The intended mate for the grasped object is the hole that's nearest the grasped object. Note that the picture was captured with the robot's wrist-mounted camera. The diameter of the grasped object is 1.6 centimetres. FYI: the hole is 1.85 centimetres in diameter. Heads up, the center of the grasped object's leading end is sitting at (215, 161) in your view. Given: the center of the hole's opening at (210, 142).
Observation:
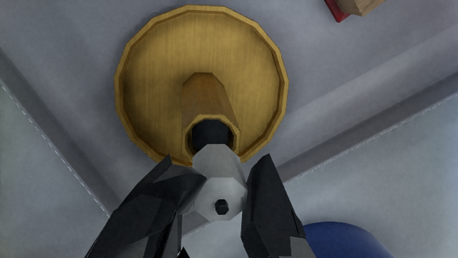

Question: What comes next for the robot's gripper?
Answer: Tilt the grasped object's tail end 5° nearer to the camera, pivoting on its leading end. Then slide it straight in.
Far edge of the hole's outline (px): (214, 163)
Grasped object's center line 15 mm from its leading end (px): (218, 186)
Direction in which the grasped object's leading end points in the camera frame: [-0.11, -0.45, 0.89]
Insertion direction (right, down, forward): [-0.11, -0.37, 0.92]
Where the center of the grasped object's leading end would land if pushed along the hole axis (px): (211, 141)
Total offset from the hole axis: 0.4 mm
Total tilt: 5°
